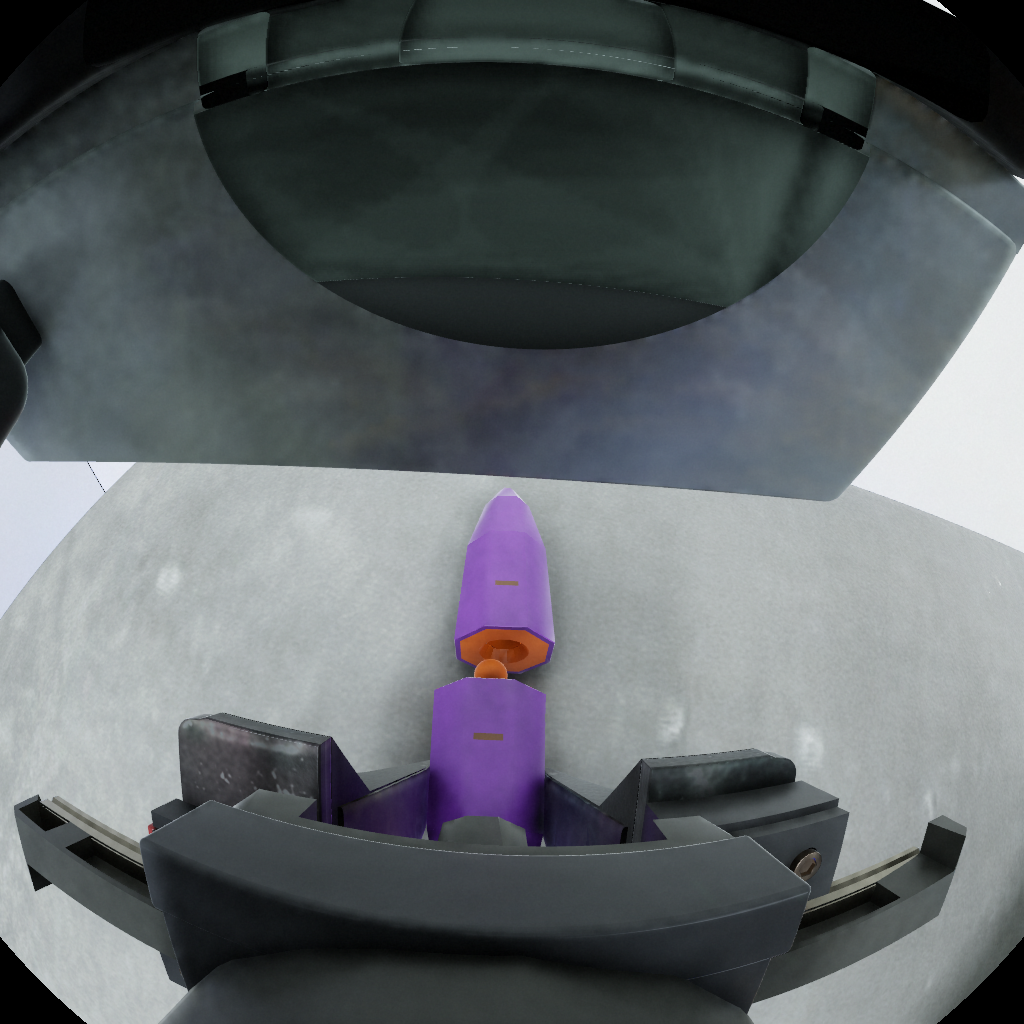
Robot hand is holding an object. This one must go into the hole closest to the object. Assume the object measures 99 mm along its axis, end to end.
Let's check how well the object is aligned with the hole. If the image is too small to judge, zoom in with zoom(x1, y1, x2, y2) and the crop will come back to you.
zoom(370, 620, 570, 820)
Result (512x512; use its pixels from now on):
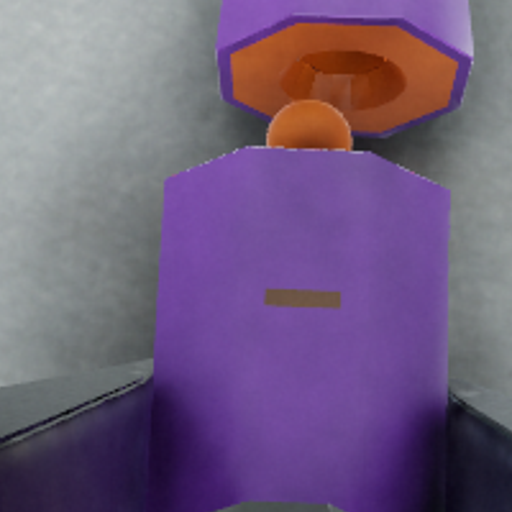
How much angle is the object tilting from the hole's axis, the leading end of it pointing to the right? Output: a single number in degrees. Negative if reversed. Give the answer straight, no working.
0
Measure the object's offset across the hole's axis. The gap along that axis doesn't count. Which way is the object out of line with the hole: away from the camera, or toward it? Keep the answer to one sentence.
It is out of line toward the camera.
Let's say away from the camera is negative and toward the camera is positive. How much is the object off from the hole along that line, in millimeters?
+3.1 mm
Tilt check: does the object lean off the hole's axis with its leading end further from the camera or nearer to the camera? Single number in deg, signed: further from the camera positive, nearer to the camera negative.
2
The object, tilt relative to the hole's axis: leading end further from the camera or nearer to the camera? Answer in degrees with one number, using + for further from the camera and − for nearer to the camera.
2
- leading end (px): x=310, y=105
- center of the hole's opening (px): x=343, y=81
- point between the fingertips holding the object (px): x=298, y=413
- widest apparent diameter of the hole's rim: 122 px
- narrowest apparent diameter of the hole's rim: 57 px
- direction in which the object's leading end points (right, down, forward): [0.01, -0.68, 0.74]
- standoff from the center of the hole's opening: 5.4 mm
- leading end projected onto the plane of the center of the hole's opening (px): x=311, y=69
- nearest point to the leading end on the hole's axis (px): x=342, y=116
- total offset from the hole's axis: 5.2 mm
